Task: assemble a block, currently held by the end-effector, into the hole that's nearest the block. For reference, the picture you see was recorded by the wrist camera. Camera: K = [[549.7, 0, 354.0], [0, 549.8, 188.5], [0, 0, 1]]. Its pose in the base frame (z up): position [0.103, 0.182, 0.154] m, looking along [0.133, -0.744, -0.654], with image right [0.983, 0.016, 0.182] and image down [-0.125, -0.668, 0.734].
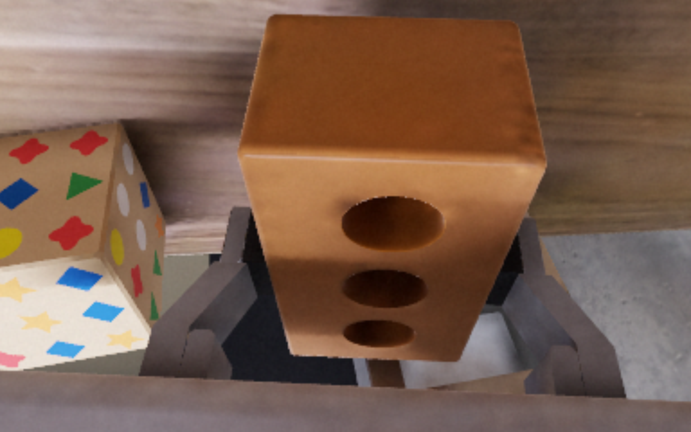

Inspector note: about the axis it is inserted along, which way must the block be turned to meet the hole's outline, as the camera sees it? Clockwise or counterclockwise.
counterclockwise

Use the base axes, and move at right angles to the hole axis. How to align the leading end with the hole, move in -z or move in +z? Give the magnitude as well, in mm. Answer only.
5.0 mm +z

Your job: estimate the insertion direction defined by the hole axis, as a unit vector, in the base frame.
[0.00, -1.00, 0.00]

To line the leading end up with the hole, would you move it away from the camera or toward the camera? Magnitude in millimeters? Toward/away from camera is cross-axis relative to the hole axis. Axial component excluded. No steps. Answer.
10.3 mm away

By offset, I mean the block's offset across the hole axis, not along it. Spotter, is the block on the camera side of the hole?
Yes

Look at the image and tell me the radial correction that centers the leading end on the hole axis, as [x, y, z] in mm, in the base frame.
[33.5, 0.0, 5.0]

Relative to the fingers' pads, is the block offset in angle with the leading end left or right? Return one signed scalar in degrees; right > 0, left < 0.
0

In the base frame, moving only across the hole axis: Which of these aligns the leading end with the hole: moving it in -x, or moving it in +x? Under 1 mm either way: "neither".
+x

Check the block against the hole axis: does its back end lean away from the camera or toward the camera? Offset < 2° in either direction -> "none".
toward

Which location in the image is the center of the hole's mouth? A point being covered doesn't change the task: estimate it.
(469, 321)

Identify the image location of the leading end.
(375, 303)

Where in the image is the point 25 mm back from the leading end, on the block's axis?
(378, 267)

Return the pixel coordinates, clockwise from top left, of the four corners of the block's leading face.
(302, 249), (451, 255), (459, 364), (290, 356)

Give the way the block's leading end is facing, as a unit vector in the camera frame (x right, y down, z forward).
[0.00, 0.59, 0.81]

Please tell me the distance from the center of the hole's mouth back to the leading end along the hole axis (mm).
13.9

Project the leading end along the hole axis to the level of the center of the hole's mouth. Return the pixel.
(373, 323)
